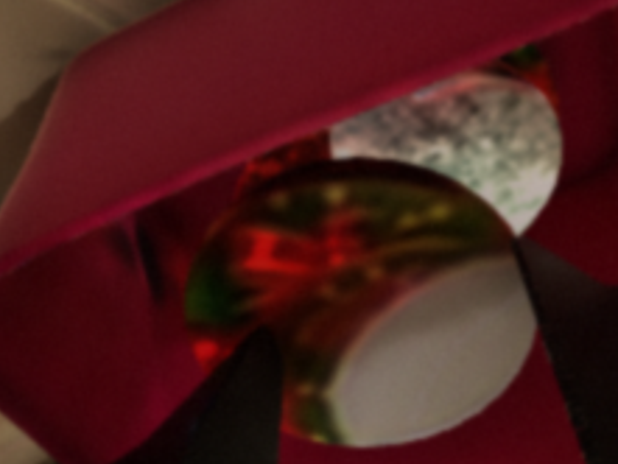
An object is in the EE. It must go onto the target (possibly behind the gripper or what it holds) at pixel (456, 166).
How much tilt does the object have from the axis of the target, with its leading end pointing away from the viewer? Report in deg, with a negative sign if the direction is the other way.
10

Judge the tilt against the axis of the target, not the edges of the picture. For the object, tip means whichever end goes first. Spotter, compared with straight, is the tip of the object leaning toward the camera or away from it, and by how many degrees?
Away from the camera, 10°

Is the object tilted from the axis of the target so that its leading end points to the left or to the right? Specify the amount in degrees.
9 deg right

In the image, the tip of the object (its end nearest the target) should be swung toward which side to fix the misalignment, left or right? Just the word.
left
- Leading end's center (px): (360, 306)
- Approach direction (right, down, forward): [-0.19, -0.48, 0.85]
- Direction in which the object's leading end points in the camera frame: [0.02, -0.39, 0.92]
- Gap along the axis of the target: 28 mm
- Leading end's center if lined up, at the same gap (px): (512, 274)
